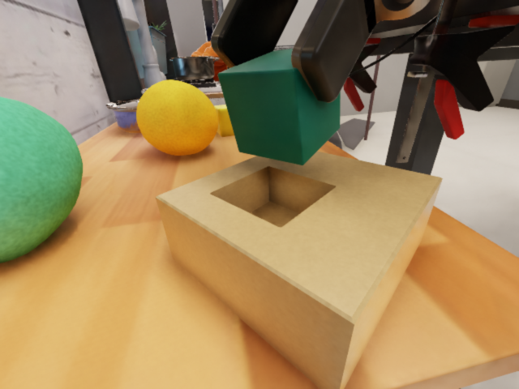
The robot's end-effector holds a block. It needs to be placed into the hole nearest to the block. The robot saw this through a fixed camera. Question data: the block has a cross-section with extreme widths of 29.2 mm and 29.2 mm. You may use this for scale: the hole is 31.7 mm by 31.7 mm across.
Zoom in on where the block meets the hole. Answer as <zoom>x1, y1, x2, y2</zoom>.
<zoom>180, 10, 480, 310</zoom>
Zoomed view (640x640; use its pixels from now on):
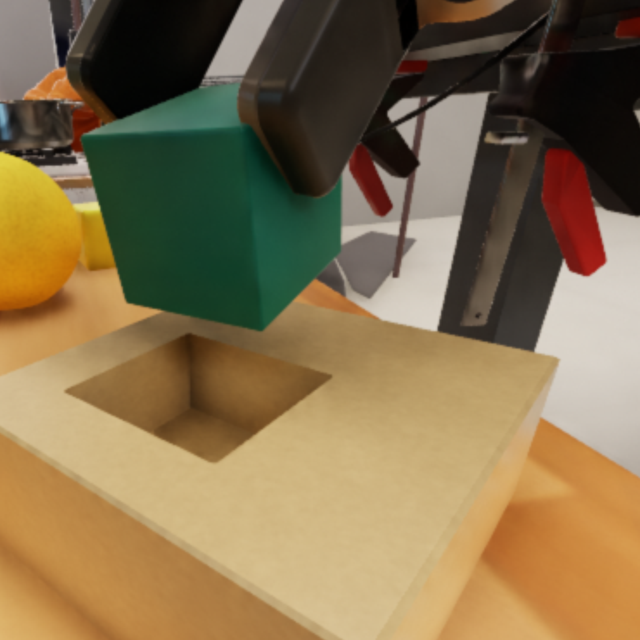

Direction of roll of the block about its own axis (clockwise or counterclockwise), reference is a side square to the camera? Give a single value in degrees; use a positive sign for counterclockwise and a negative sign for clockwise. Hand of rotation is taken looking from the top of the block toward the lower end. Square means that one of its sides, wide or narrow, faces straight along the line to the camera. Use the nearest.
-36

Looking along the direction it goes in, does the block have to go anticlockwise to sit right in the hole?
No

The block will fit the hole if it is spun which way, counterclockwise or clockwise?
clockwise

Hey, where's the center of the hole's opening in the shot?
(198, 383)

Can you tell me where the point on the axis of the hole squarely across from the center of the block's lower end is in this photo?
(197, 315)

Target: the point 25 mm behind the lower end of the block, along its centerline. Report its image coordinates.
(213, 133)

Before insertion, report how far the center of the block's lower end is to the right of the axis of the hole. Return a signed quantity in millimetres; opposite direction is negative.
5.9

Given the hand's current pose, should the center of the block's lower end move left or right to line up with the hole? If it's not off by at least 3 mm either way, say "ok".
left

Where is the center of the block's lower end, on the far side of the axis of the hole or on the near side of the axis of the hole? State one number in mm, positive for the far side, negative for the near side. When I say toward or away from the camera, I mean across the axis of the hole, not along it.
19.4

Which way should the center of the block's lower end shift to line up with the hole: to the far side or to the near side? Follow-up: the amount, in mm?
near side, 19.4 mm

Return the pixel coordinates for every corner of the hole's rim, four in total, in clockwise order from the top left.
(61, 391), (188, 332), (334, 375), (214, 464)

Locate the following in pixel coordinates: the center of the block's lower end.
(233, 278)

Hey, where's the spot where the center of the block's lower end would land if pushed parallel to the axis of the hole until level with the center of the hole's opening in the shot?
(232, 338)

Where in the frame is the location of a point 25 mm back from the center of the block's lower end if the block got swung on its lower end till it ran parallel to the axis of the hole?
(235, 127)

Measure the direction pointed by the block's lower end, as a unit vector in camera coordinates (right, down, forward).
[0.19, 0.78, 0.60]

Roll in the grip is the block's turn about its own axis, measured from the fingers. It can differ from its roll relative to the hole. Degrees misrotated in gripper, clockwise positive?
-5°

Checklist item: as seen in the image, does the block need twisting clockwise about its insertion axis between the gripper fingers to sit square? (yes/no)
Yes

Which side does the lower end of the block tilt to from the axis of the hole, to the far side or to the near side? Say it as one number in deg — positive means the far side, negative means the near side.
10

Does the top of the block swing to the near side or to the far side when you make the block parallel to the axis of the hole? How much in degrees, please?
far side, 10°

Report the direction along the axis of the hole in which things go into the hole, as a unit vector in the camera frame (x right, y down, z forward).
[0.04, 0.88, 0.48]
